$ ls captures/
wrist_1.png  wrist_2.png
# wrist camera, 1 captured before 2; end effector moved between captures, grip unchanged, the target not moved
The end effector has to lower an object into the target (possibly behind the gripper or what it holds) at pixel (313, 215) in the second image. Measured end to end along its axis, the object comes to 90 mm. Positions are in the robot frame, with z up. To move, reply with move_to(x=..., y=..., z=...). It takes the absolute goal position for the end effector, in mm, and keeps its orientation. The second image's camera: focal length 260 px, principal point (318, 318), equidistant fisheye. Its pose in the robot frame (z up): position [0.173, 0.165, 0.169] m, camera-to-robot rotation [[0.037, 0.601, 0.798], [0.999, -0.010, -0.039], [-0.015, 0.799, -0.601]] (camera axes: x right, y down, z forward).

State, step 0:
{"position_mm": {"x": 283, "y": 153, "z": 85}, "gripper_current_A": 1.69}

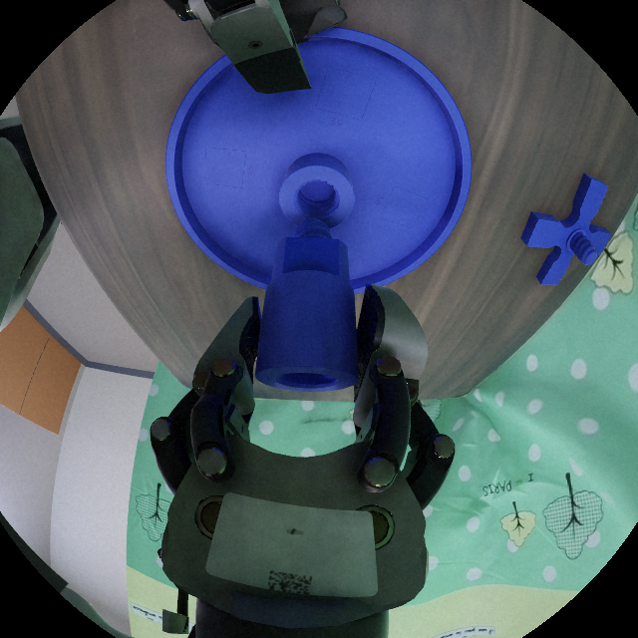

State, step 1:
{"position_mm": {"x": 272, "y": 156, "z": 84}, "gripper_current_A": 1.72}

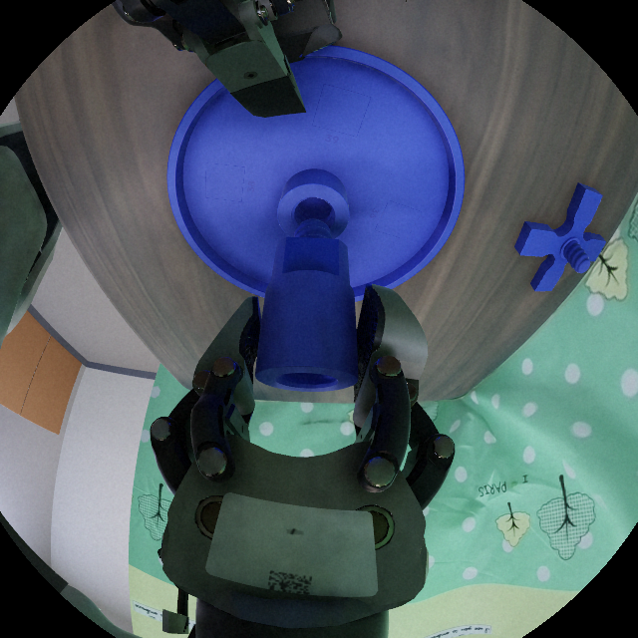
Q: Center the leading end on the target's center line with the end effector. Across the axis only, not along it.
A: move_to(x=266, y=156, z=84)
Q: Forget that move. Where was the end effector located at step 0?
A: {"x": 283, "y": 153, "z": 85}
